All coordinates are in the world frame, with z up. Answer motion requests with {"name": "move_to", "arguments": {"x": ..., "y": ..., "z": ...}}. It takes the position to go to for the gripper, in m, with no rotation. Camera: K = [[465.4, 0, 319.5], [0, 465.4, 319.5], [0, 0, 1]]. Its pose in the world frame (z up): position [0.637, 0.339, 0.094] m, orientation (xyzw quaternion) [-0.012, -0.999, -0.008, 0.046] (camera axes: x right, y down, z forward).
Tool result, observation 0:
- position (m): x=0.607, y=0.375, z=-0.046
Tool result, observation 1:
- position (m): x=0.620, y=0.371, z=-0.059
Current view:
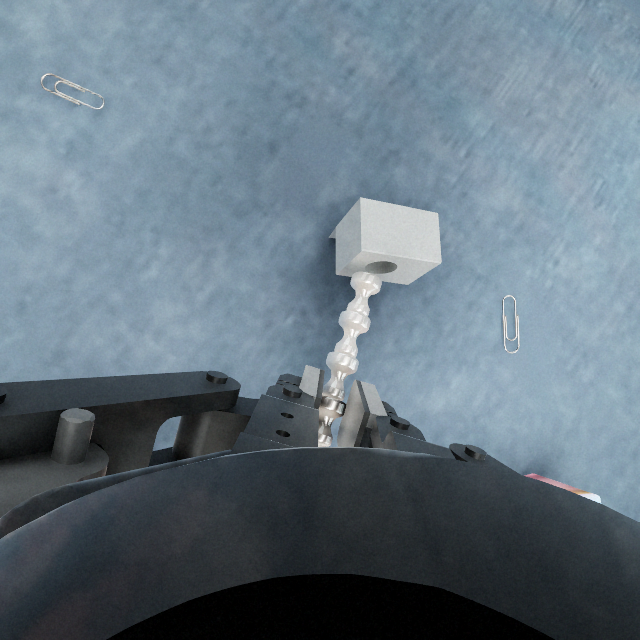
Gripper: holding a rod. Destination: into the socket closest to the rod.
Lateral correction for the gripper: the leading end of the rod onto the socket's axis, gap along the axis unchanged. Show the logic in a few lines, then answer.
Now at x=0.620, y=0.371, z=-0.059
Move by x=-0.005, y=0.000, z=0.002
x: 0.620 - 0.005 = 0.615
y: 0.371 + 0.000 = 0.371
z: -0.059 + 0.002 = -0.057
Answer: {"name": "move_to", "arguments": {"x": 0.615, "y": 0.371, "z": -0.057}}
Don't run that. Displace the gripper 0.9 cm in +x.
{"name": "move_to", "arguments": {"x": 0.629, "y": 0.371, "z": -0.059}}
